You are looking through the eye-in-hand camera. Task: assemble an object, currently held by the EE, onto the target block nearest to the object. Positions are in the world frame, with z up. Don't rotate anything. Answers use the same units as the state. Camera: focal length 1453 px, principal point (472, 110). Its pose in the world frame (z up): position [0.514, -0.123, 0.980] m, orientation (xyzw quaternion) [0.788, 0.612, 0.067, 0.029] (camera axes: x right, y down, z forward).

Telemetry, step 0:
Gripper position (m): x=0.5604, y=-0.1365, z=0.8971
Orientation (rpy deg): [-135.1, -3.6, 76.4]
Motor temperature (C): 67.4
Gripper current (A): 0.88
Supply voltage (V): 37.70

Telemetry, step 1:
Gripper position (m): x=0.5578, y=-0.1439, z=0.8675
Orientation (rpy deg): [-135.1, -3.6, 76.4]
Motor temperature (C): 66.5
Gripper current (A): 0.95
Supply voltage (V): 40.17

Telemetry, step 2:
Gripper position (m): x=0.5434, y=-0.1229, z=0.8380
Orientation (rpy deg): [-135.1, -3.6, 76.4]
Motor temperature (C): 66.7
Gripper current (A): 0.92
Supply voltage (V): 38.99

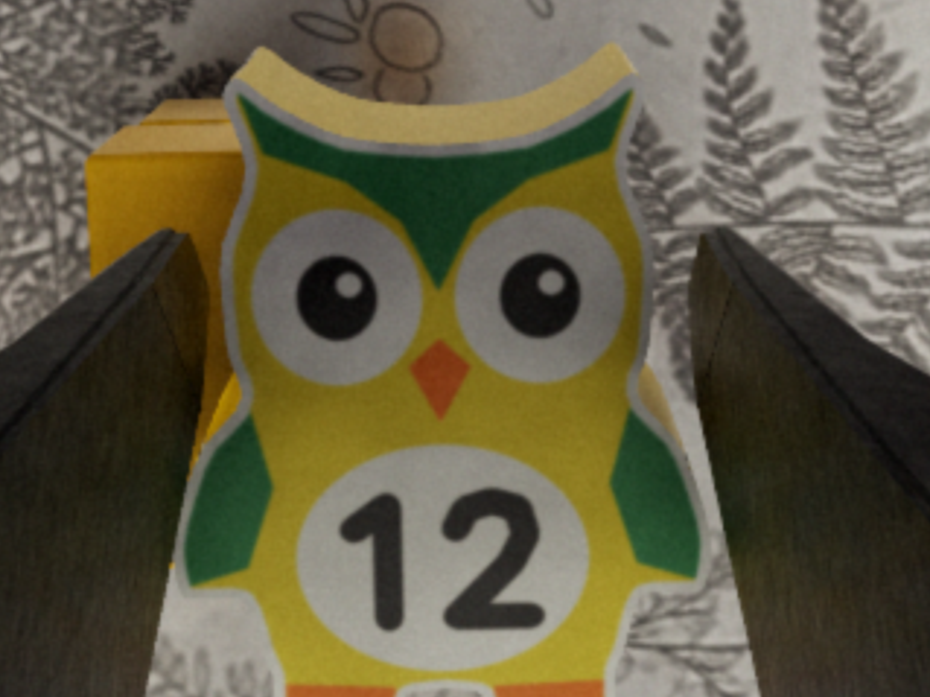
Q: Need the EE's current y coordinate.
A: -0.1229

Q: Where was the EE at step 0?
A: x=0.5604, y=-0.1365, z=0.8971

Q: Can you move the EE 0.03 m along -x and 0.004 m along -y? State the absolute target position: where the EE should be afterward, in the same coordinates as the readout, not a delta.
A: x=0.5134, y=-0.1269, z=0.8380

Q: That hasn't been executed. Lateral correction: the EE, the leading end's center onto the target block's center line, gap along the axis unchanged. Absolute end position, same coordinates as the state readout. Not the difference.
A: x=0.5401, y=-0.1498, z=0.8380
